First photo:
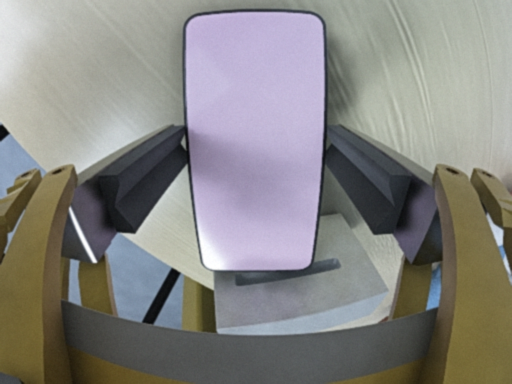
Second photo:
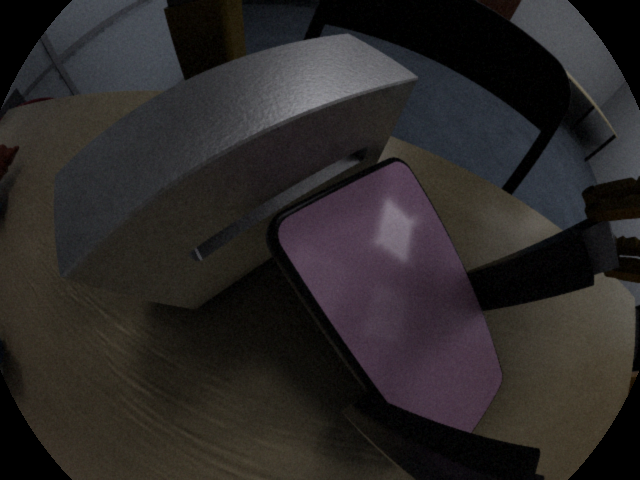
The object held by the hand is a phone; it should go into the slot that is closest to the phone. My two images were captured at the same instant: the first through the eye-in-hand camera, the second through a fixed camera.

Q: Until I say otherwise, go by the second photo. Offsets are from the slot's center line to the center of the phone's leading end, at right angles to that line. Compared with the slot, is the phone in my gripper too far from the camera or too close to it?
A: It's too far from the camera.
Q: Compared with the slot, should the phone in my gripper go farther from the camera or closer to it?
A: It should go closer to the camera.
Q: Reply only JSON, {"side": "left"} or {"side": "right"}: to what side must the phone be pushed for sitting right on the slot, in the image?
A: {"side": "left"}
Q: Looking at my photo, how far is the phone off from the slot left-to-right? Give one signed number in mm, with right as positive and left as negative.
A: +19 mm
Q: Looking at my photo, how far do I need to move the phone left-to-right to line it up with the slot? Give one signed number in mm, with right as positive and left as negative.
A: -19 mm
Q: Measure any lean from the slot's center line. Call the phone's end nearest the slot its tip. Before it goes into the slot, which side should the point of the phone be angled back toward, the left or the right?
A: It should be angled back toward the left.
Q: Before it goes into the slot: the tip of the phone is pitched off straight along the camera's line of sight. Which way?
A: Toward the lens
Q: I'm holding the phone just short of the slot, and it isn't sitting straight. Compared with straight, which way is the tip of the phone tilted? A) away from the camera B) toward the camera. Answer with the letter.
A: B
